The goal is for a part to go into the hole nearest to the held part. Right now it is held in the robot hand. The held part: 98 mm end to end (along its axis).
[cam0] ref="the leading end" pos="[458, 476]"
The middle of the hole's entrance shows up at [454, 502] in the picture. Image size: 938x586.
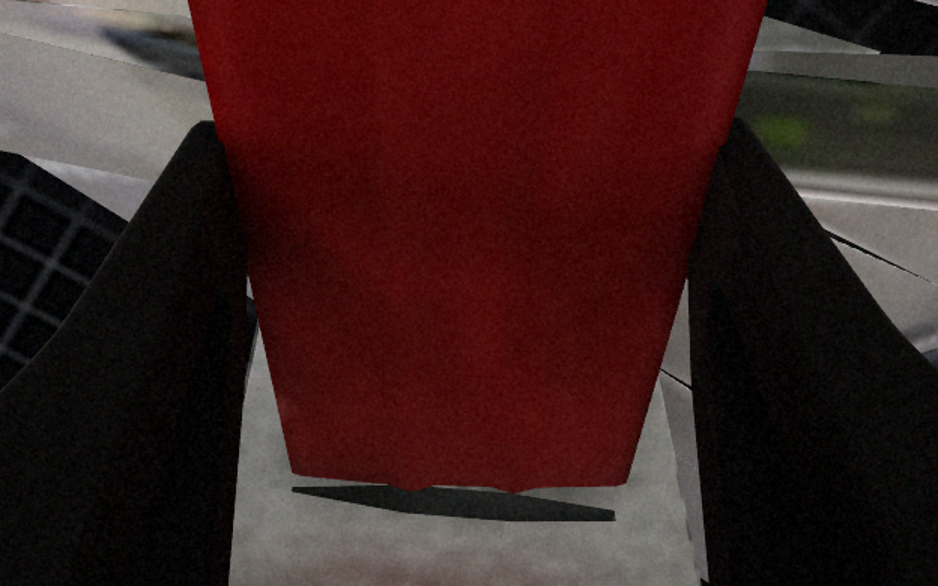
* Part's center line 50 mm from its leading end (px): [465, 265]
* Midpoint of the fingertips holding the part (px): [467, 160]
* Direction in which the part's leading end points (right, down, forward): [0.01, 0.49, 0.87]
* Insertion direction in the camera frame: [-0.09, 0.81, 0.58]
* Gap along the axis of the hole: 8 mm
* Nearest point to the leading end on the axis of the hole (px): [460, 456]
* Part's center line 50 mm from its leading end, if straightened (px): [506, 131]
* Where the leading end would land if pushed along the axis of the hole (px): [451, 523]
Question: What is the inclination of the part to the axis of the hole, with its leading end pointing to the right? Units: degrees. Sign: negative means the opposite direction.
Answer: +2.5
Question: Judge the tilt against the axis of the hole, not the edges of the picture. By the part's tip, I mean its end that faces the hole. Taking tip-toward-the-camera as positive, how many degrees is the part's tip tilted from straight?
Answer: -25.1 degrees
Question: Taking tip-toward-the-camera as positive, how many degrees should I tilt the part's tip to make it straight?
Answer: 25.1 degrees
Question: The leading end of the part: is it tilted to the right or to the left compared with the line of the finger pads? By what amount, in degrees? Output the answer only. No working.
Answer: Left, 0.5°
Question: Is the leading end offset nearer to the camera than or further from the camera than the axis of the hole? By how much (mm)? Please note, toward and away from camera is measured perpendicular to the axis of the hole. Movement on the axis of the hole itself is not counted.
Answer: Nearer, 4 mm
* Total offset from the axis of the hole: 4 mm
